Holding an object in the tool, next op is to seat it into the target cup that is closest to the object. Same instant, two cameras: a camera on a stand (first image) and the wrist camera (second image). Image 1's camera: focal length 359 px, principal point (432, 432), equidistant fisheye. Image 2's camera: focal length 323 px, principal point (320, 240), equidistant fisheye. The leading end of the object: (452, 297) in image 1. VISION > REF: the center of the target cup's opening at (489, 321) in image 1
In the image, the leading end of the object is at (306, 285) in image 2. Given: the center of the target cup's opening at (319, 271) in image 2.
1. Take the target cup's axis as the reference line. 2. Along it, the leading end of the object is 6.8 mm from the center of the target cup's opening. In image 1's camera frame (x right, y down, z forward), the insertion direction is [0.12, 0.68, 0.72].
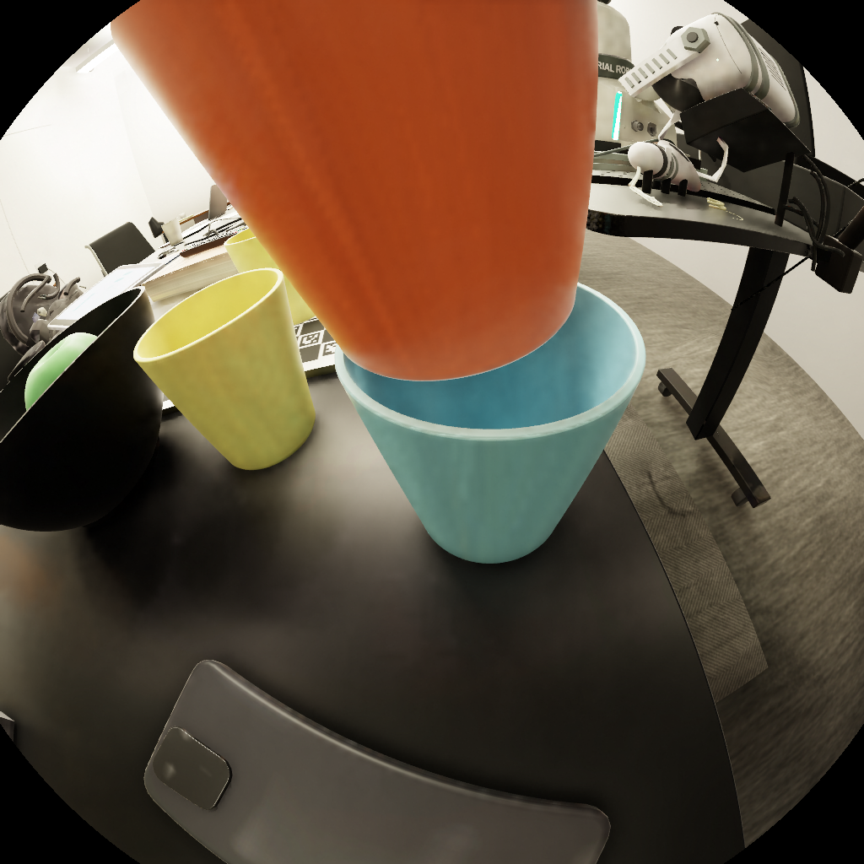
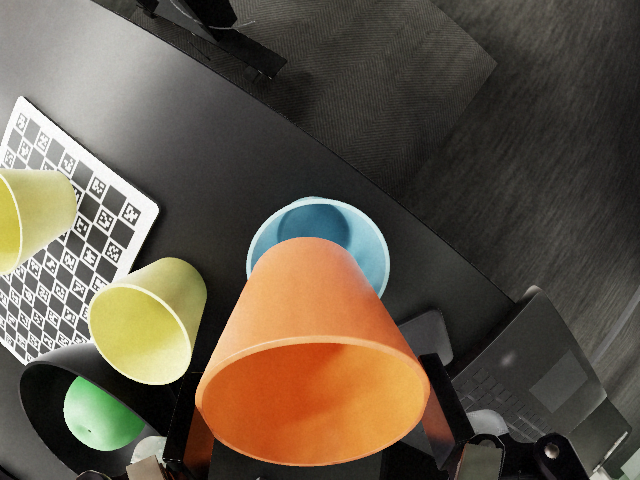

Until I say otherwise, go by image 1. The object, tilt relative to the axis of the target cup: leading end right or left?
Right
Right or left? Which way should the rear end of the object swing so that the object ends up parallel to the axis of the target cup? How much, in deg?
Right, 6°
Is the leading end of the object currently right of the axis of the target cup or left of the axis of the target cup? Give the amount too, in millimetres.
Left, 9 mm
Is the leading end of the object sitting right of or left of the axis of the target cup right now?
Left
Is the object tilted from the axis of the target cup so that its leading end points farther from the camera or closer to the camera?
Farther
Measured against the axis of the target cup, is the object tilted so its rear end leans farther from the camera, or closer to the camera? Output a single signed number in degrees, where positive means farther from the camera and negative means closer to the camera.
-8
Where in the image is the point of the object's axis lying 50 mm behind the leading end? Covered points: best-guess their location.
(392, 89)
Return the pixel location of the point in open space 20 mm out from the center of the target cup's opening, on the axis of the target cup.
(486, 245)
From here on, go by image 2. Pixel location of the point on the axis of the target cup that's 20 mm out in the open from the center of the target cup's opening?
(321, 286)
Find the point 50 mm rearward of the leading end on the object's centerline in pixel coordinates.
(310, 356)
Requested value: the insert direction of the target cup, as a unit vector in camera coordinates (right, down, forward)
[-0.06, -0.27, 0.96]
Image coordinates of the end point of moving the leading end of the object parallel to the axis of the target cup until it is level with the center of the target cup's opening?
(306, 280)
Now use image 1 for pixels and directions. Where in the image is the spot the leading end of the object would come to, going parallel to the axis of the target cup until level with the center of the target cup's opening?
(454, 321)
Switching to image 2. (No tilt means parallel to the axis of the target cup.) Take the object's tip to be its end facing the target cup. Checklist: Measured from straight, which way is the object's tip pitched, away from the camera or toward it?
The tip is pitched 10° toward the camera.
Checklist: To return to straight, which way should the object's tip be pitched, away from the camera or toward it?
The tip should be pitched 10° away from the camera.
